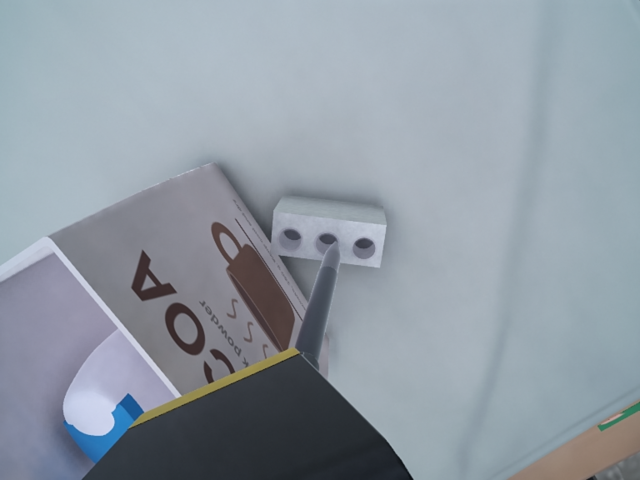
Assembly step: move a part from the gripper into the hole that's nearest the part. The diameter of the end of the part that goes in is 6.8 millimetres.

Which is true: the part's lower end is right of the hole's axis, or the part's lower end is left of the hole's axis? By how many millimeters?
right, 4.9 mm
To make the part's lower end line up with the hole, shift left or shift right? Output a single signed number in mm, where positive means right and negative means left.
-4.9
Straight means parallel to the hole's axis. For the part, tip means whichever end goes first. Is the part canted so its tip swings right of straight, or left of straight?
Right
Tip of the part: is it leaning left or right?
Right.
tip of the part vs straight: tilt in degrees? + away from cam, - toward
-3°
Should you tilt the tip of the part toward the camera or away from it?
away
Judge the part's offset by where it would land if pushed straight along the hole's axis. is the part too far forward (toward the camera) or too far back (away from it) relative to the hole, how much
too far forward, 3.0 mm
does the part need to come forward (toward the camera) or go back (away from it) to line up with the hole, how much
back, 3.0 mm
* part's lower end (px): (336, 240)
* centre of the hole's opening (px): (326, 244)
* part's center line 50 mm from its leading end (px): (325, 282)
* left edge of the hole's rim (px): (315, 242)
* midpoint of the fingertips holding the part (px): (293, 422)
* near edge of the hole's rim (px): (328, 233)
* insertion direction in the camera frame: [0.07, -0.32, 0.95]
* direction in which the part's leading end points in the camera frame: [0.13, -0.35, 0.93]
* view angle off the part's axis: 22 deg
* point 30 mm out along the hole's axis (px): (323, 264)
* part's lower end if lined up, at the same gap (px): (326, 244)
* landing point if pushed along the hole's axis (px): (336, 240)
